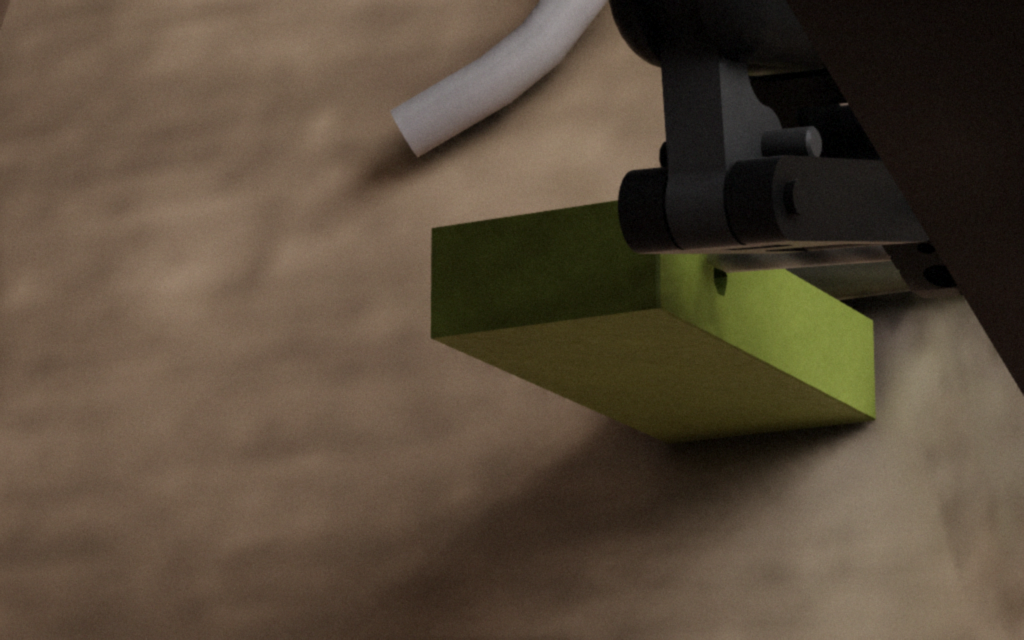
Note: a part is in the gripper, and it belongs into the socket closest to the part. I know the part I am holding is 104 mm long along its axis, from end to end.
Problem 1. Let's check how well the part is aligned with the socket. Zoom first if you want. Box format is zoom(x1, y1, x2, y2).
zoom(650, 170, 840, 360)
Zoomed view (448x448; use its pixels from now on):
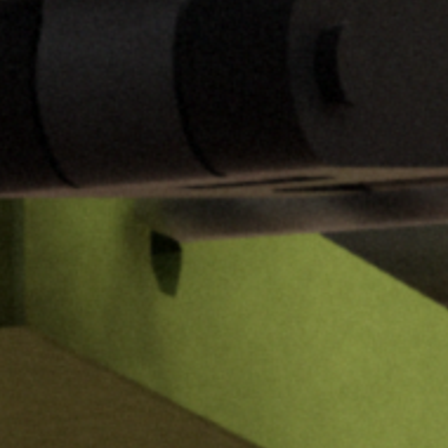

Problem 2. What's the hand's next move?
Swing the part's tail end 3° toward the top of the picture, pivoting on its leading end. Shift the part 3.7 mm toward the bottom of the picture and 4.8 mm to the far side. Then guide it straight in.

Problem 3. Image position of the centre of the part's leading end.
(139, 210)

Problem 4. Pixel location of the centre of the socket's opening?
(166, 257)

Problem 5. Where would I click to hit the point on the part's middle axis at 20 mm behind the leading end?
(386, 191)

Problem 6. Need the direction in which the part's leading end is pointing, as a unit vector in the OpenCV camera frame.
[-0.87, 0.06, 0.48]

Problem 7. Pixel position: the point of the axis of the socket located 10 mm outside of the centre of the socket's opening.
(289, 240)

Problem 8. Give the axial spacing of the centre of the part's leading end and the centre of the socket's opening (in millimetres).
0.4 mm

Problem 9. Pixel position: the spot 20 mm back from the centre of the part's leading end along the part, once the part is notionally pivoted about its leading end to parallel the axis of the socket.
(388, 176)

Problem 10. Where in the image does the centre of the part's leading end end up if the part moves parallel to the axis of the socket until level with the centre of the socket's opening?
(134, 211)
